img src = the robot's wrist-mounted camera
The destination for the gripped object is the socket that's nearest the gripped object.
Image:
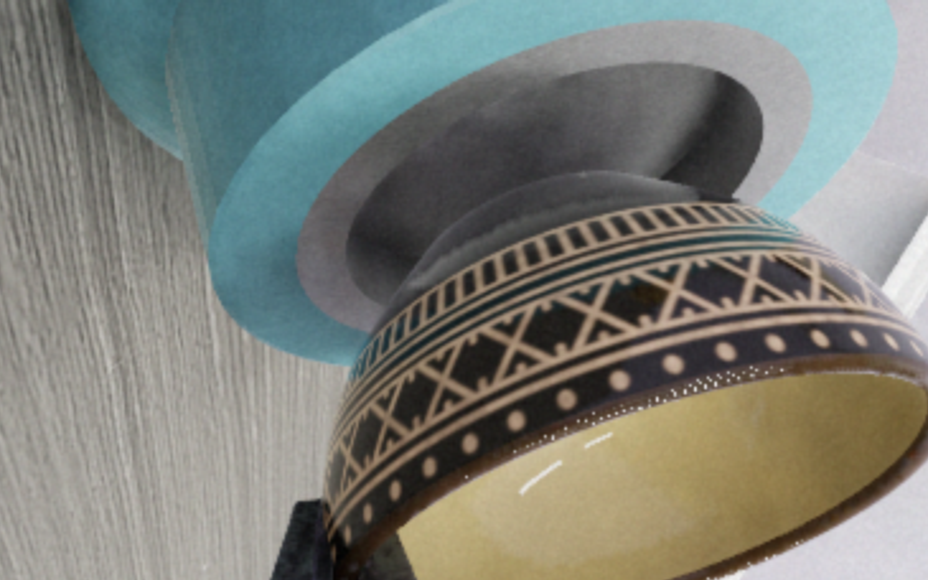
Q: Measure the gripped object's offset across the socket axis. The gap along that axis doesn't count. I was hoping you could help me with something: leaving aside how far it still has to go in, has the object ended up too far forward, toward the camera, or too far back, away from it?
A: back
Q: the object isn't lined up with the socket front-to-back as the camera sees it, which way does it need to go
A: forward, toward the camera
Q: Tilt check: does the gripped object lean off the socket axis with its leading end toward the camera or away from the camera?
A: away
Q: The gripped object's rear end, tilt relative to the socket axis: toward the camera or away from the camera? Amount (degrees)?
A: toward, 6°
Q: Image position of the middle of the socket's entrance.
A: (555, 211)
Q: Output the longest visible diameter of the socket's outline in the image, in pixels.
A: 442 px
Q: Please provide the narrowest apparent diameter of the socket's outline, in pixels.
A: 210 px
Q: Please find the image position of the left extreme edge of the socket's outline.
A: (357, 287)
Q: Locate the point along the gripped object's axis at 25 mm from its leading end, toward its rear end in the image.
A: (580, 363)
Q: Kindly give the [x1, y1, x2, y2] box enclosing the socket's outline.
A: [346, 62, 763, 318]
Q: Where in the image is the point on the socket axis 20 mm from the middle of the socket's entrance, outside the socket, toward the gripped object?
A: (588, 300)
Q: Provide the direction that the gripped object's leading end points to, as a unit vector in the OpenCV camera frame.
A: [-0.26, -0.86, 0.44]
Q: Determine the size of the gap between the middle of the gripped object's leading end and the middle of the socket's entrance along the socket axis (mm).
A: 3.4 mm
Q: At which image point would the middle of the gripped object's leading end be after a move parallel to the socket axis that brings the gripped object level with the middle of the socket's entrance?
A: (536, 244)
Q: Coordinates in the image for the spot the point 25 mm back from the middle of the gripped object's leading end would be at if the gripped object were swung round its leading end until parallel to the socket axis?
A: (581, 368)
